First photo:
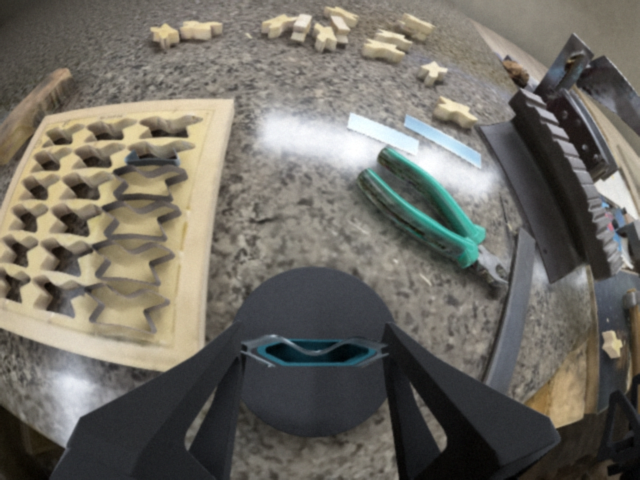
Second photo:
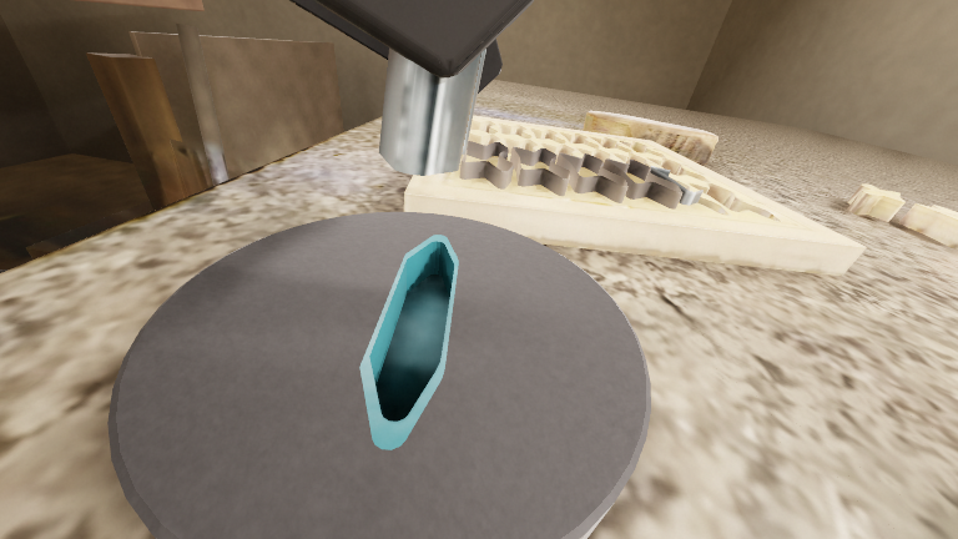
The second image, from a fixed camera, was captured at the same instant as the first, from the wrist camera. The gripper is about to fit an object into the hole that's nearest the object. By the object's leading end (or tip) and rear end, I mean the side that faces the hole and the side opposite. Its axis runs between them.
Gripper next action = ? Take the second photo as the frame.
Swing the object's rear end 6 degrees to the left and 9 degrees nearer to the camera, pivoting on its leading end. Shift the object 1.0 mm to the left and 8.4 mm nearer to the camera. Then slide it straight in.

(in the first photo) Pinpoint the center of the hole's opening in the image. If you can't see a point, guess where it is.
x=318, y=352

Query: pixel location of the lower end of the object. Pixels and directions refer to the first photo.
x=314, y=355

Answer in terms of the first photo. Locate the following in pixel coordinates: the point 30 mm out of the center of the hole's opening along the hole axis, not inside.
x=330, y=354

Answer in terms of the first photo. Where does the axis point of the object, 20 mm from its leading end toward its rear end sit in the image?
x=314, y=352

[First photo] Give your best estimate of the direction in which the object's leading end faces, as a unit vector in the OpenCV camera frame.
[-0.03, 0.45, 0.89]

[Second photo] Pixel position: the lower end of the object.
x=432, y=153

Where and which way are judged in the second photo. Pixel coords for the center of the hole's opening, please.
x=420, y=302

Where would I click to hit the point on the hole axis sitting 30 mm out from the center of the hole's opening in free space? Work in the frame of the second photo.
x=426, y=179

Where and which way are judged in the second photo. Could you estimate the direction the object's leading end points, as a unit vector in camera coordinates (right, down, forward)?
[-0.22, 0.89, 0.39]

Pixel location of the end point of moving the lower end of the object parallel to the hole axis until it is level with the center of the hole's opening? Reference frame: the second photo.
x=425, y=281

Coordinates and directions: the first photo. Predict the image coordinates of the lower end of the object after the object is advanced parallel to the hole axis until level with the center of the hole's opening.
x=304, y=352
